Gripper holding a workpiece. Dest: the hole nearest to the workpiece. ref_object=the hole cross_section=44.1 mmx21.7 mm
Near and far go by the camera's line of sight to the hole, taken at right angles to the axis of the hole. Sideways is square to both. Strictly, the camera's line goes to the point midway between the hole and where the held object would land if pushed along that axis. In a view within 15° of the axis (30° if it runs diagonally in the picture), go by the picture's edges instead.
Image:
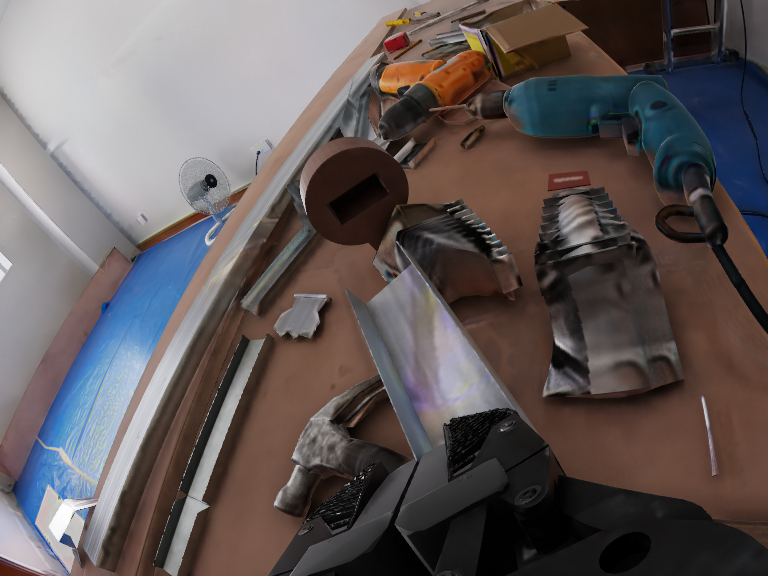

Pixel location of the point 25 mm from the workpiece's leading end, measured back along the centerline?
(393,296)

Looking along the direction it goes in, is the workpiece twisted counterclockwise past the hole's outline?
Yes.

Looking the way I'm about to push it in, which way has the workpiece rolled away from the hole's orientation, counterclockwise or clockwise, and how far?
Counterclockwise, 9.9°.

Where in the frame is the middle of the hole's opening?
(358,199)

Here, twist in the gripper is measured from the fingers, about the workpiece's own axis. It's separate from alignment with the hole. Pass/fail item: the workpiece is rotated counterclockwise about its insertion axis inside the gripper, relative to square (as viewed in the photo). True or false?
True

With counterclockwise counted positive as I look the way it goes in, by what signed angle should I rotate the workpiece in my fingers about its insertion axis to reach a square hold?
-11.6°

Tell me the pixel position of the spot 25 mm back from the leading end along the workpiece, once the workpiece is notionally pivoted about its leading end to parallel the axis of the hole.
(393,297)

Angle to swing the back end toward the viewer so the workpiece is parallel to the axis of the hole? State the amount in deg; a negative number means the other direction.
-2.0

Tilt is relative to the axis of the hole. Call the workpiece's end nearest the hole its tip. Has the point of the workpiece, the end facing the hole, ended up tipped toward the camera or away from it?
Away from it

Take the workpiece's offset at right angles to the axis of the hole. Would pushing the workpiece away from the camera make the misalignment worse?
Yes

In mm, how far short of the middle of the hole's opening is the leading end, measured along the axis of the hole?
68.5 mm

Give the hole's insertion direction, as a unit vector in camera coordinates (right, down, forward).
[-0.30, -0.57, 0.76]

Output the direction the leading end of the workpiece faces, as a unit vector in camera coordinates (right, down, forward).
[-0.30, -0.54, 0.79]

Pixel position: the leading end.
(380,274)

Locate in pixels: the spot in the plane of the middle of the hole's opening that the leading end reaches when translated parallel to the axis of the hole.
(354,225)
